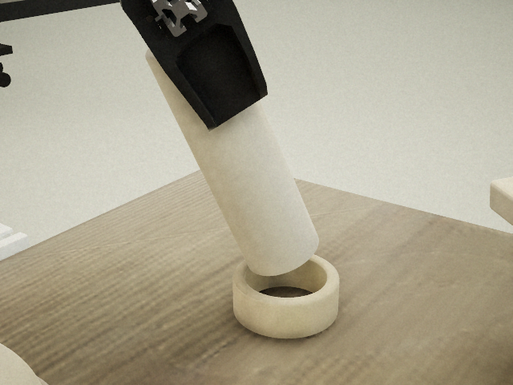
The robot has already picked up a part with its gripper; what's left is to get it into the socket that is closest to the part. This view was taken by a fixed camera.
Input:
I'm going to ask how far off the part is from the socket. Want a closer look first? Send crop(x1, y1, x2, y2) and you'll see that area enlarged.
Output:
crop(100, 70, 410, 380)
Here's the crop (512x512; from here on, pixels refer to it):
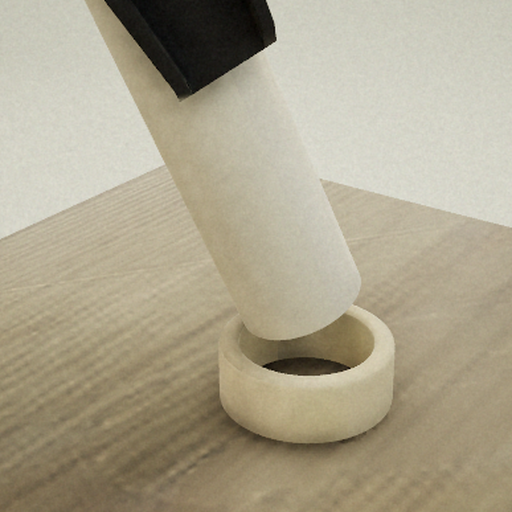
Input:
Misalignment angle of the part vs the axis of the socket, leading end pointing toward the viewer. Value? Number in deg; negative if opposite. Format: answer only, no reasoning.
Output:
-7
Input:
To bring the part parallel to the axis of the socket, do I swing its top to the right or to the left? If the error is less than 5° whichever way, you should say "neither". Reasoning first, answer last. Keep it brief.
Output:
Leading end at [301, 298]
50 mm back along its center line: [221, 119]
If it were straight, that would be at [304, 95]
The difference has a component of 81.6 px to the left
At about 4.63 px/mm, that's 81.6 / 4.63 = 17.6 mm
Its top leans asin(17.6 / 50) = 21° that way, so its leading end points to the right
Answer: Right
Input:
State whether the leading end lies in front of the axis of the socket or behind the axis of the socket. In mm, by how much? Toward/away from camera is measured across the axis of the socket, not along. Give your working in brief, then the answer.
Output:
Leading end at [301, 298], socket at [306, 336]
Gap along the axis ≈ 8.6 mm
Pushed straight in, it lands at [301, 330]
Its miss has a component of 6.3 px away from the viewer
Scale that way ≈ 2.15 px/mm
Offset = 6.3 / 2.15 = 2.9 mm
Answer: Behind, 2.9 mm
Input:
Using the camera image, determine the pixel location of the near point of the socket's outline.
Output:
[306, 374]
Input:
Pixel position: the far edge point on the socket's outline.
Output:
[307, 303]
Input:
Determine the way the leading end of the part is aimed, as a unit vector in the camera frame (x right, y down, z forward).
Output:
[0.36, 0.81, 0.47]
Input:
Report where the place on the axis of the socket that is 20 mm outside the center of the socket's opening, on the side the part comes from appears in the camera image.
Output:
[307, 261]
